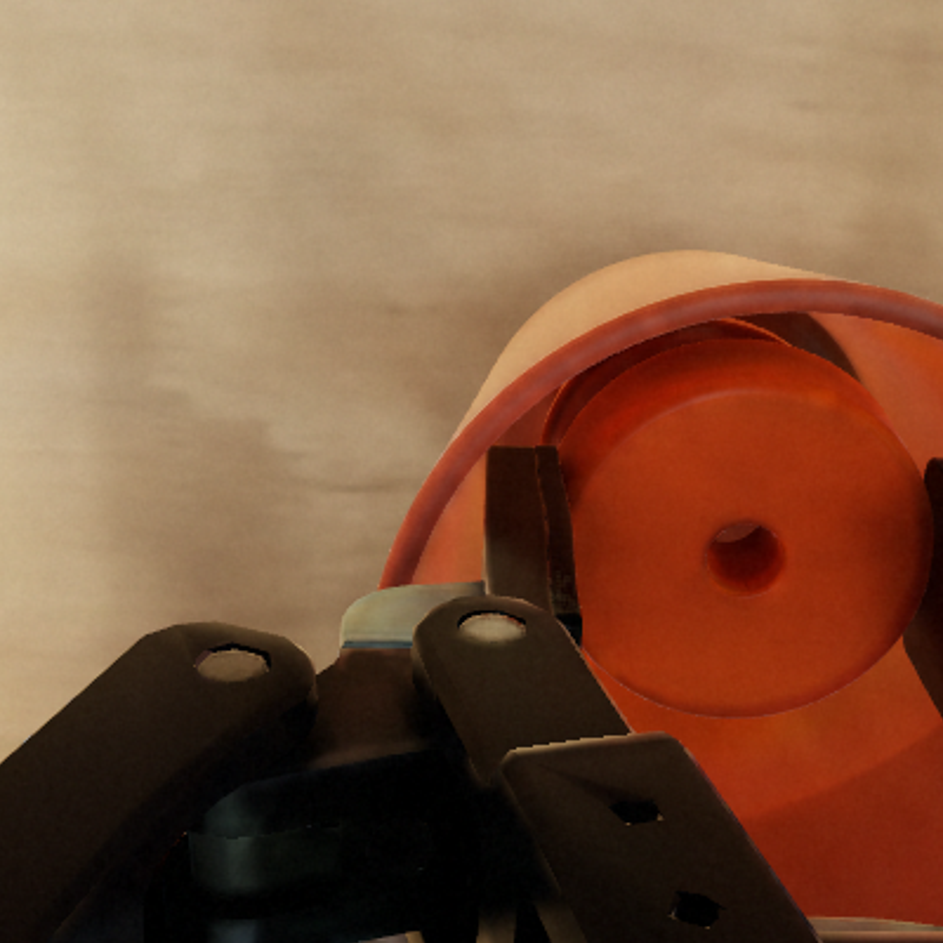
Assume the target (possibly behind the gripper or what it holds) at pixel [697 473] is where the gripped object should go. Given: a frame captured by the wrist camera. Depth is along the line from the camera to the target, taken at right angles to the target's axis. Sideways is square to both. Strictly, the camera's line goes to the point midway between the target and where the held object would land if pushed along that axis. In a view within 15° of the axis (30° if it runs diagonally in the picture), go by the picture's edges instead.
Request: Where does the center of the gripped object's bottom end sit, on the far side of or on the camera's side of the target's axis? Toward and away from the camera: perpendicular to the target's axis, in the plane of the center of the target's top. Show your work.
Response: Leading end at (726, 509), target at (697, 473)
Gap along the axis ≈ 26.7 mm
Pushed straight on, it lands at (698, 437)
Its miss has a component of 33.1 px towards the camera
Scale that way ≈ 8.18 px/mm
Offset = 33.1 / 8.18 = 4.0 mm
Answer: camera's side
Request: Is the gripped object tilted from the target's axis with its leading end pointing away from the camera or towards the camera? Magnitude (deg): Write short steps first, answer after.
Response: Leading end at (726, 509)
10 mm back along its center line: (743, 554)
If it were straight, that would be at (739, 541)
The difference has a component of 13.3 px away from the camera
At about 9.85 px/mm, that's 13.3 / 9.85 = 1.4 mm
Its back end leans asin(1.4 / 10) = 8° that way, so its leading end points towards the camera
Answer: 8° towards
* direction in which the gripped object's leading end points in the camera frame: [-0.02, -0.36, 0.93]
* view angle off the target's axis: 18°
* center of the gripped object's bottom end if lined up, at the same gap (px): (725, 549)
